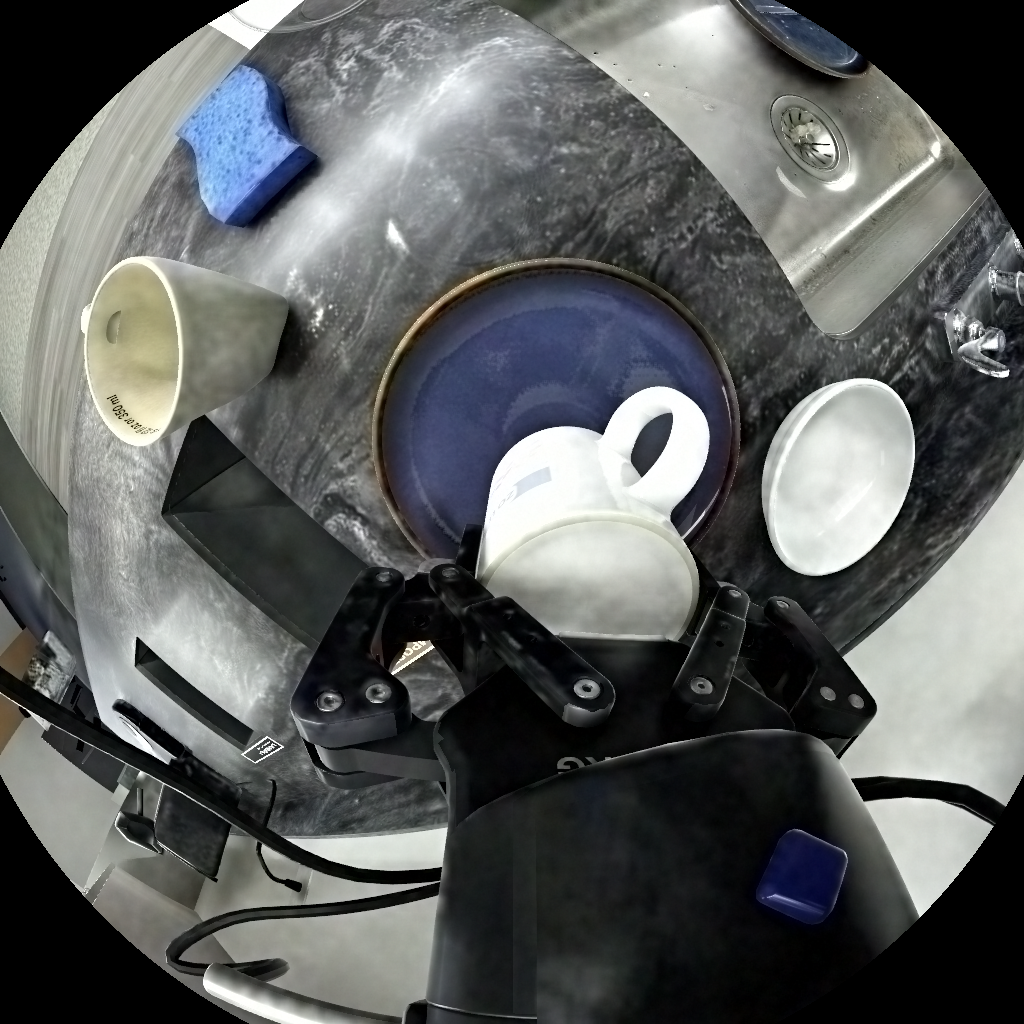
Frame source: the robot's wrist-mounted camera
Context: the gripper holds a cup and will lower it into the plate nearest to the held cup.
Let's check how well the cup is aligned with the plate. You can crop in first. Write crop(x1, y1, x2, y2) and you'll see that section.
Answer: crop(250, 240, 870, 860)
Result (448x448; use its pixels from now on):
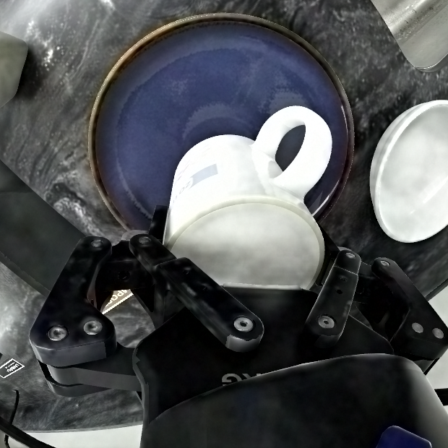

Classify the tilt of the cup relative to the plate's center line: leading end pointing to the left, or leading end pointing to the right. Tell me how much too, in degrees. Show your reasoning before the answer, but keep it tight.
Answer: Leading end at (227, 186)
50 mm back along its center line: (235, 221)
If it were straight, that would be at (233, 222)
The difference has a component of 1.6 px to the right
At about 1.65 px/mm, that's 1.6 / 1.65 = 1.0 mm
Its back end leans asin(1.0 / 50) = 1° that way, so its leading end points to the left
Answer: Left, 1°

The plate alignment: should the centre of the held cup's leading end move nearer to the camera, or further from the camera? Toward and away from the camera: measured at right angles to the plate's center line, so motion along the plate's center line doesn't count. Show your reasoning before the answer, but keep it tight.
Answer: Leading end at (227, 186), plate at (225, 159)
Gap along the axis ≈ 14.0 mm
Pushed straight in, it lands at (225, 178)
Its miss has a component of 19.0 px further from the camera
Scale that way ≈ 1.17 px/mm
Offset = 19.0 / 1.17 = 16.2 mm
Answer: Nearer

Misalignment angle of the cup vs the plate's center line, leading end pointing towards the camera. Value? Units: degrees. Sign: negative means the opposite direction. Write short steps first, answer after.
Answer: If it were straight, the cup would be seen about 26° from end-on
It's seen about 26° from end-on
Its back end leans 26 - 26 = 0°
Answer: 0

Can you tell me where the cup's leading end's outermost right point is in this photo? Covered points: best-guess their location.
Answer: (278, 175)

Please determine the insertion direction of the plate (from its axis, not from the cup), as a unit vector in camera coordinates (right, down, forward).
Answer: [0.04, -0.47, 0.88]

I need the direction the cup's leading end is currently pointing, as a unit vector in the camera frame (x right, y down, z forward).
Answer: [0.02, -0.46, 0.89]
